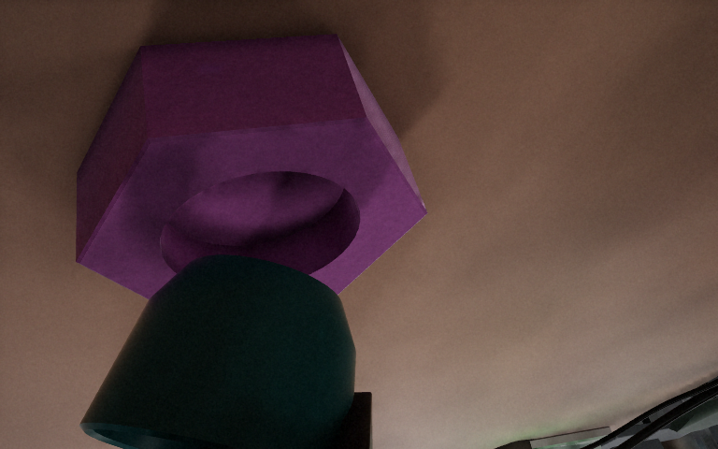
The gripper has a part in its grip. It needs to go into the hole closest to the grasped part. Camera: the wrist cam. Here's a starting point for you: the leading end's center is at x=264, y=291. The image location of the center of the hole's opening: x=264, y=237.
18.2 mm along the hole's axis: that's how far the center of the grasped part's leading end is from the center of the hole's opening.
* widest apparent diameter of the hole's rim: 203 px
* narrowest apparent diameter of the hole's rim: 114 px
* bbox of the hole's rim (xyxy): [159, 171, 360, 289]
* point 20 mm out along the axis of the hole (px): x=275, y=296
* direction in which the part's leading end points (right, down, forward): [0.19, -0.86, 0.47]
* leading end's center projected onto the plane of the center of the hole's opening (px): x=254, y=238
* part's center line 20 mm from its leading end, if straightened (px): x=277, y=358

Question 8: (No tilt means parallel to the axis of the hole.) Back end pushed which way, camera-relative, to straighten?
Toward the camera.

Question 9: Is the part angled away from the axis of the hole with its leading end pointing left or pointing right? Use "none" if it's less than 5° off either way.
right

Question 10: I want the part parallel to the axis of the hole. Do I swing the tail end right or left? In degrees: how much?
25° right
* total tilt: 26°
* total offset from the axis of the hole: 0.0028 m
